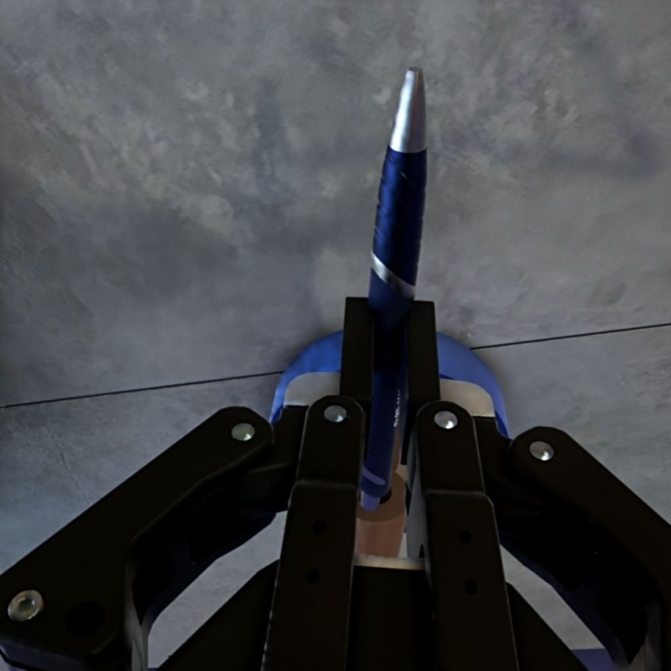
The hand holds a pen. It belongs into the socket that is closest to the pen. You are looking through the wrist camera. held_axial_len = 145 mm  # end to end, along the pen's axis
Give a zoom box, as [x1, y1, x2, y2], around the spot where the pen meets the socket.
[240, 370, 450, 580]
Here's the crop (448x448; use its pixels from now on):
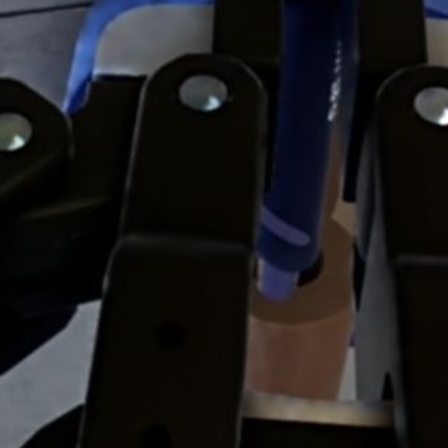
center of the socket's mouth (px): (285, 260)
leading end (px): (276, 288)
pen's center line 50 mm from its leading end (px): (299, 68)
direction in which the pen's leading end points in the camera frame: [-0.03, 0.74, 0.67]
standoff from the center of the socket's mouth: 8.2 mm
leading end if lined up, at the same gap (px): (290, 227)
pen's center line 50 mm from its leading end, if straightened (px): (313, 48)
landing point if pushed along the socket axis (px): (271, 321)

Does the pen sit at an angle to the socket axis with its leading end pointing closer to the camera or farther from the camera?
farther

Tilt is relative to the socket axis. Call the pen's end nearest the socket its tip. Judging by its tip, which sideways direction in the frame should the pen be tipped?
Left

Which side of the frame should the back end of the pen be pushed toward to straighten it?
Right

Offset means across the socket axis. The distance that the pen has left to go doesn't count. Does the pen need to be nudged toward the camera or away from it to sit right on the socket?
Away from it

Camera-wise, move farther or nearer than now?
Farther
